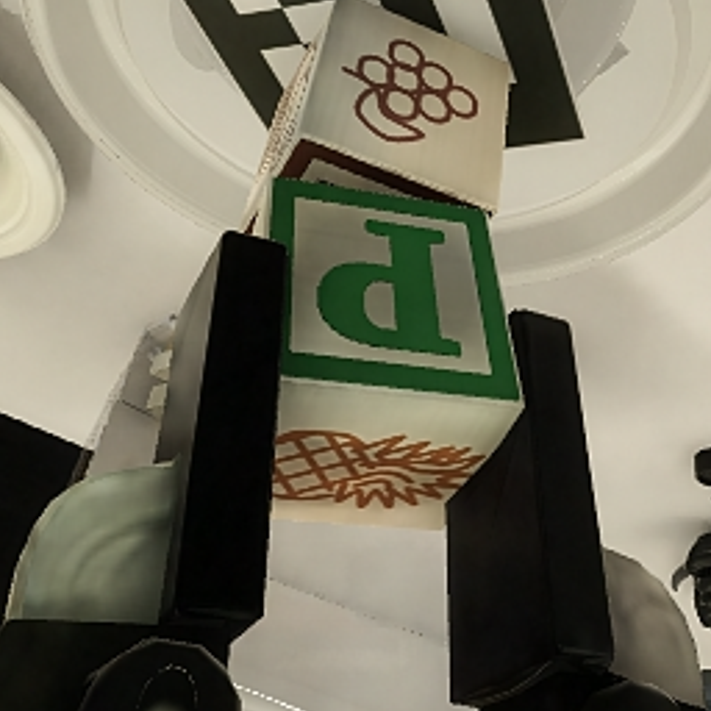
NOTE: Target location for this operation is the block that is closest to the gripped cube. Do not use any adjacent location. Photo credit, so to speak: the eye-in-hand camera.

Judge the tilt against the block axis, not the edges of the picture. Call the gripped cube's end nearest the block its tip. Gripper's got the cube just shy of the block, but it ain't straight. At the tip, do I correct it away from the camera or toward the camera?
Toward
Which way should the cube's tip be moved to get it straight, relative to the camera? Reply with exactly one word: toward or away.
toward
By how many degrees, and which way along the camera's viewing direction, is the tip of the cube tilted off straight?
10° away from the camera
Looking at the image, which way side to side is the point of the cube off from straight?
Left
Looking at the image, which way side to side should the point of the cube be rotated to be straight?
Right
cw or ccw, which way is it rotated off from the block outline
ccw
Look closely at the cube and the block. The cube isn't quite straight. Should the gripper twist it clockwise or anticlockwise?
clockwise
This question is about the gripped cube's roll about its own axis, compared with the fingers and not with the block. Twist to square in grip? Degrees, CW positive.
+9°
